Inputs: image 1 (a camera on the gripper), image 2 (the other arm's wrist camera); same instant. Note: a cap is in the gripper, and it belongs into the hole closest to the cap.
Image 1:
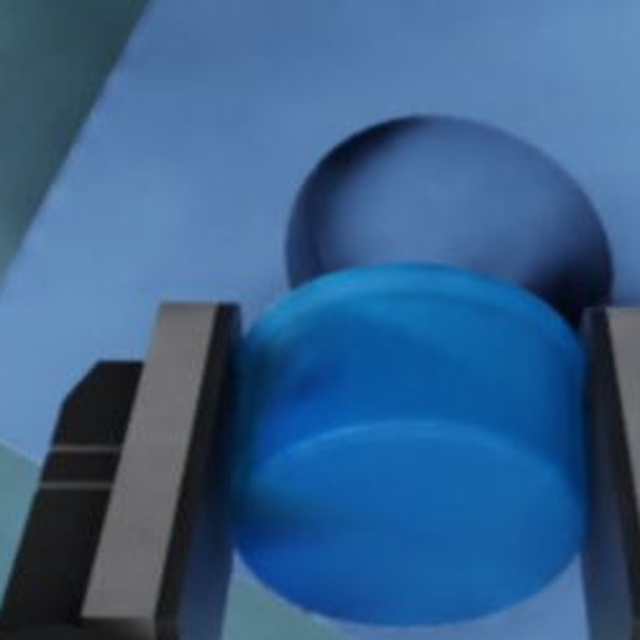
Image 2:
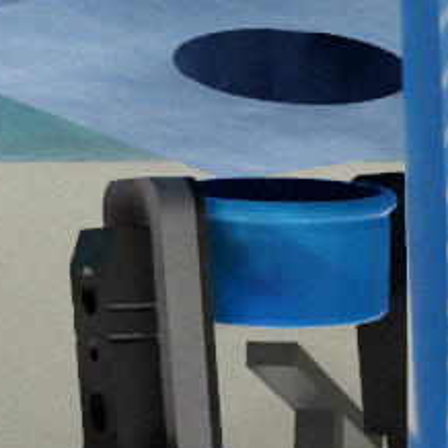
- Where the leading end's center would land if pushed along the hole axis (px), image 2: [284, 72]

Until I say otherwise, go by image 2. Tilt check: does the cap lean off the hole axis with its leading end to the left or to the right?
Left

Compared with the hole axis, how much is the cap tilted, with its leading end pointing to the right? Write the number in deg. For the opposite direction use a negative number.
-2

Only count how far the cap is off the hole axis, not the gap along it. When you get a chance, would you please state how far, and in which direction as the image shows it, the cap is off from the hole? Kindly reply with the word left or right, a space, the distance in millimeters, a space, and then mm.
left 1.3 mm
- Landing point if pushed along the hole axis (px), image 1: [443, 293]
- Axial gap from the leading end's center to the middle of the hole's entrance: 16.2 mm

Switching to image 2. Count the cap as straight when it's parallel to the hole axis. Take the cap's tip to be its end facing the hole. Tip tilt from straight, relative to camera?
20° toward the camera.
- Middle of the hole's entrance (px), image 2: [293, 68]
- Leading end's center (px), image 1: [413, 376]

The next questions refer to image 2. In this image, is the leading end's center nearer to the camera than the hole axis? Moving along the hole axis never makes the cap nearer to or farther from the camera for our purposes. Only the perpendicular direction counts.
No

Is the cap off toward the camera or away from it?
away
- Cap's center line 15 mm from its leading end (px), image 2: [283, 295]
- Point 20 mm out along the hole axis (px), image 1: [409, 372]
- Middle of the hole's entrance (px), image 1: [447, 269]
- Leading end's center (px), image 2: [281, 187]

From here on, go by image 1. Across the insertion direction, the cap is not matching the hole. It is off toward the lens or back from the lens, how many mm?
Back from the lens, 2.8 mm.

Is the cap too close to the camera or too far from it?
Too far

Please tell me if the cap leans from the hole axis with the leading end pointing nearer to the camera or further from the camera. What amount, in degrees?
Nearer, 15 degrees

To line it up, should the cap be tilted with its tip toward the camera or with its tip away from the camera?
Tilt it 15° with its tip away from the camera.
